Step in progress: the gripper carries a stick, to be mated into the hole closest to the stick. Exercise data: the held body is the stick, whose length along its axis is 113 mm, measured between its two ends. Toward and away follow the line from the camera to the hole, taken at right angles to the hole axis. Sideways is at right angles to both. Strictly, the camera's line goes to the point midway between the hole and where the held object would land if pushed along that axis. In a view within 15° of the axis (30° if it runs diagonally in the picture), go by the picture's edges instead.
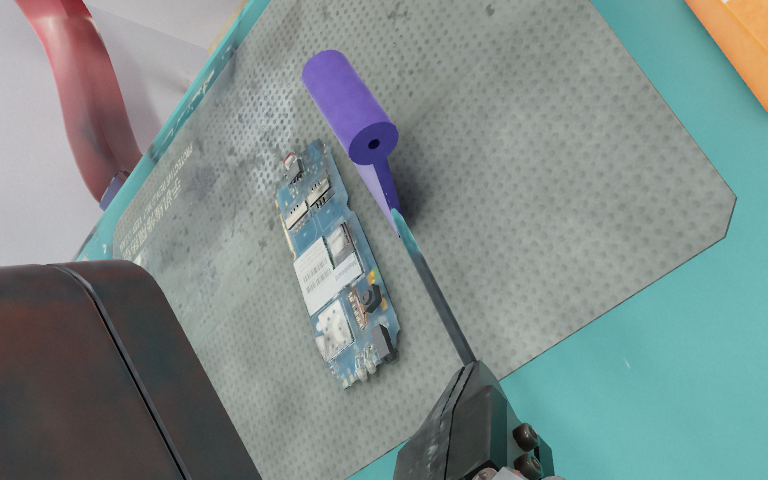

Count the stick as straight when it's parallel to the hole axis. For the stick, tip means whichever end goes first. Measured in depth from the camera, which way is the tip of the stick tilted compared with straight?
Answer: Away from the camera
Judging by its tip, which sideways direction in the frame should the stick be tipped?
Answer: Left
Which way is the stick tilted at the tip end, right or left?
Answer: Right
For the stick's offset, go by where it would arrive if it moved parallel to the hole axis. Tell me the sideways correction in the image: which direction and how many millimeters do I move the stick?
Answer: Right, 6.8 mm
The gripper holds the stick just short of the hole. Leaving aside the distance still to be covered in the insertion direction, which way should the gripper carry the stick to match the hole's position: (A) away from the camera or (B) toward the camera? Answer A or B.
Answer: B
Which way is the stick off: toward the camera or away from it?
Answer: Away from the camera, 1.5 mm.
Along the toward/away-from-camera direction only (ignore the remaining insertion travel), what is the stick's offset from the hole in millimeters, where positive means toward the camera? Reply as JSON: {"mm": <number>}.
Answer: {"mm": -1.5}
